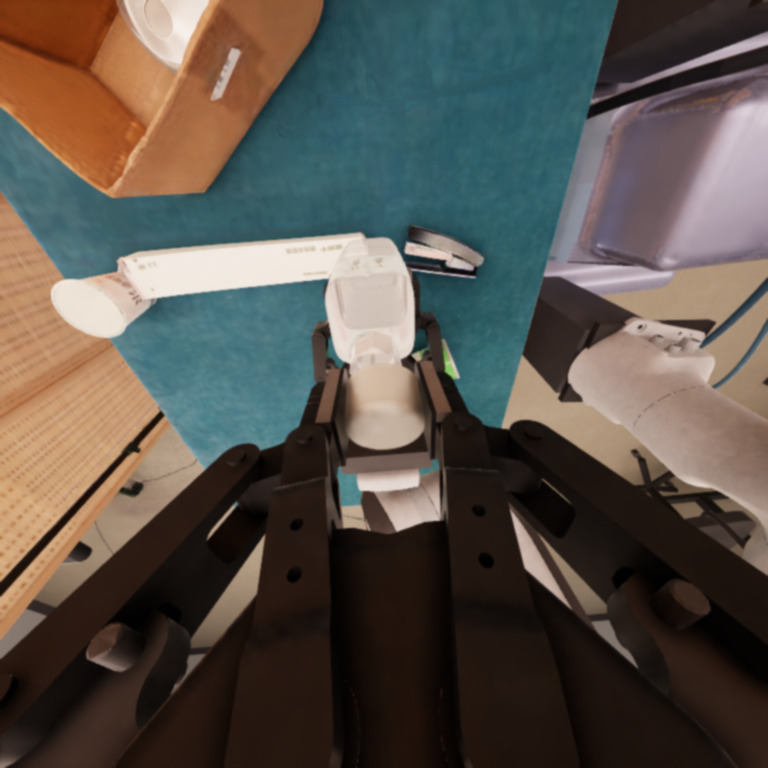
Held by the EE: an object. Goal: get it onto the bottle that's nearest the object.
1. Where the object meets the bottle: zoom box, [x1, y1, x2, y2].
[300, 300, 480, 480]
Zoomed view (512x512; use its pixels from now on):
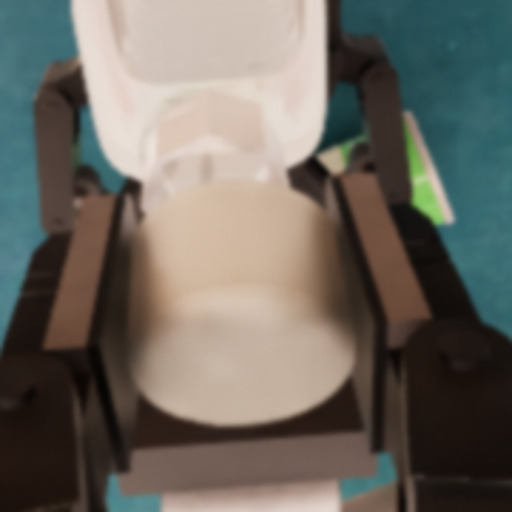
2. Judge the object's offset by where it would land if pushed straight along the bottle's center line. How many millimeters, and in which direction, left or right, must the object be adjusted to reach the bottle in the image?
2.7 mm, left
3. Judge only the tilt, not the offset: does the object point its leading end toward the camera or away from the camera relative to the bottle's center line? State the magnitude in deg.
10 degrees toward
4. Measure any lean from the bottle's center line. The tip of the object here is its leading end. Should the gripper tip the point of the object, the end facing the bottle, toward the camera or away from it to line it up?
Away from it
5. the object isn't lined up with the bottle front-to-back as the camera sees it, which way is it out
forward, toward the camera
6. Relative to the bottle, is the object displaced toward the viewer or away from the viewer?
Toward the viewer
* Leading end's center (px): x=234, y=256
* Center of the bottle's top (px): x=215, y=201
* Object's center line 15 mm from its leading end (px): x=240, y=334
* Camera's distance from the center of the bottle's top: 13.7 cm
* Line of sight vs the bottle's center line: 34 degrees
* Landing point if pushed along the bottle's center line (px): x=230, y=188
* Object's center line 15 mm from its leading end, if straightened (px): x=238, y=322
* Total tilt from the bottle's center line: 10 degrees
